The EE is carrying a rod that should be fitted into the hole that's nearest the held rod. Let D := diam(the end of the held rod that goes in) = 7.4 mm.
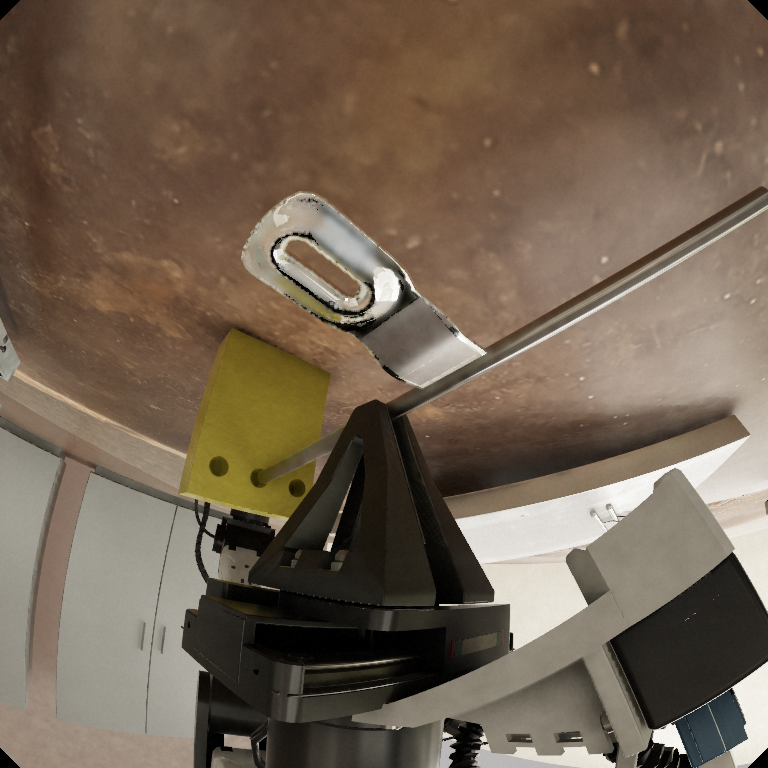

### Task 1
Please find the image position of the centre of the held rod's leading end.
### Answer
(262, 477)

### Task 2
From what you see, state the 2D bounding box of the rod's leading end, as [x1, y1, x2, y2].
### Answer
[256, 471, 267, 484]

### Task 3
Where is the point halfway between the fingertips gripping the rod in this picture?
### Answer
(381, 410)

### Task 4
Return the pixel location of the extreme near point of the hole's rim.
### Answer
(250, 480)

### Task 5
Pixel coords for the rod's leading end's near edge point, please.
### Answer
(257, 478)

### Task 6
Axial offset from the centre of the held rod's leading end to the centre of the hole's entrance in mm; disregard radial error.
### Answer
5 mm

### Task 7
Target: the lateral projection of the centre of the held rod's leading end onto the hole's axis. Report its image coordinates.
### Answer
(262, 477)

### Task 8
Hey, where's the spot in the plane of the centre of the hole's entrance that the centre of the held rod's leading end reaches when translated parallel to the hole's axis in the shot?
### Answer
(259, 478)

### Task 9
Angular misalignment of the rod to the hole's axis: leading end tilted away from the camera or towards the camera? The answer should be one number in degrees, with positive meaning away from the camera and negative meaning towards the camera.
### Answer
-10.7

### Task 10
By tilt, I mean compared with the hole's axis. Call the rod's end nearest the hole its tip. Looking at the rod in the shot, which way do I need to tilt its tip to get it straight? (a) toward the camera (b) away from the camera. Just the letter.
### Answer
b

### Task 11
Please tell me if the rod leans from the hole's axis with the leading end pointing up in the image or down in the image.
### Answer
Down

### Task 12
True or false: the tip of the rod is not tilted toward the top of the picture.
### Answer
True
